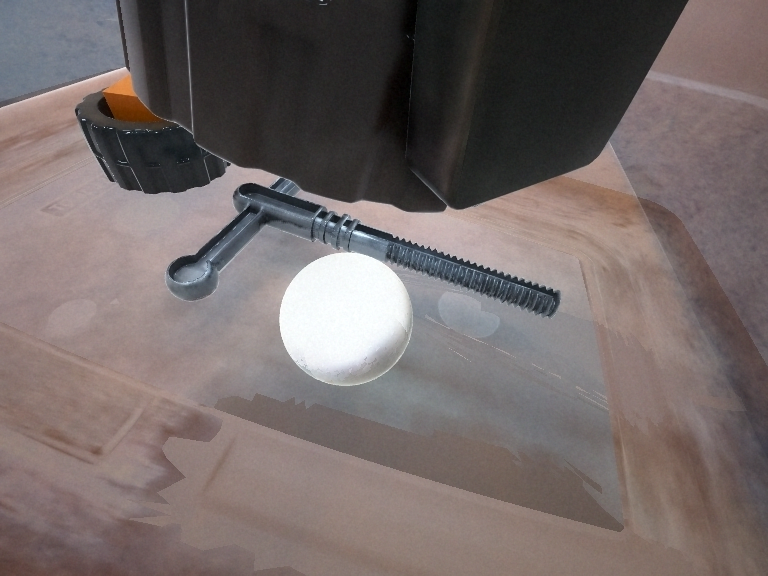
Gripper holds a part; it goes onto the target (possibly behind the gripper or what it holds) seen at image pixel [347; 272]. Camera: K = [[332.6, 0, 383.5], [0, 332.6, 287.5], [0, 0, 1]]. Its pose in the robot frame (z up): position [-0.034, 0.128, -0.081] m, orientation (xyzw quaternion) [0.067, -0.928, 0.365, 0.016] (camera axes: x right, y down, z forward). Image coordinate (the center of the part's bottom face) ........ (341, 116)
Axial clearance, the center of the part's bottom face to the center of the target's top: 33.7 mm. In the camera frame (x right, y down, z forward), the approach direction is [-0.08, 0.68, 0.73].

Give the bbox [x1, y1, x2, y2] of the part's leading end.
[127, 47, 497, 218]
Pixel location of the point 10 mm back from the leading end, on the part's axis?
(355, 51)
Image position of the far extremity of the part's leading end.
(340, 73)
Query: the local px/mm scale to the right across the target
4.2
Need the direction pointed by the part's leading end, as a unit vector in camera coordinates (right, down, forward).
[-0.31, 0.69, 0.65]
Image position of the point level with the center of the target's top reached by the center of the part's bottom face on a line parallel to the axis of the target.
(343, 256)
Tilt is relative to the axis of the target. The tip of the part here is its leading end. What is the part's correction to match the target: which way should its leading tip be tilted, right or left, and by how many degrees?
Right, 14 degrees
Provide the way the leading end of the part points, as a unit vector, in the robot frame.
[0.22, 0.09, -0.97]
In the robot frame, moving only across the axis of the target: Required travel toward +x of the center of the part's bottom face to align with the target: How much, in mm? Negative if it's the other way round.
-2.0
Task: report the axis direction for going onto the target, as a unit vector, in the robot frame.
[0.00, 0.00, -1.00]
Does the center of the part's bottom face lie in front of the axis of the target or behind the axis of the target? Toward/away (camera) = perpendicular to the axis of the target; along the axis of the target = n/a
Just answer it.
Behind
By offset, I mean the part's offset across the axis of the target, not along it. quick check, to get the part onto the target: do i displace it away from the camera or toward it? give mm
toward the camera, 5.5 mm
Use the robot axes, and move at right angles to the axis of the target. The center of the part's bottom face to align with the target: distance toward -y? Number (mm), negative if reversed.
-5.2
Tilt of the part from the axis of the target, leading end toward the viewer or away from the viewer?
Toward
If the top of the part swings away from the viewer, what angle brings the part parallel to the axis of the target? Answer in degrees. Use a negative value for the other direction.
-3
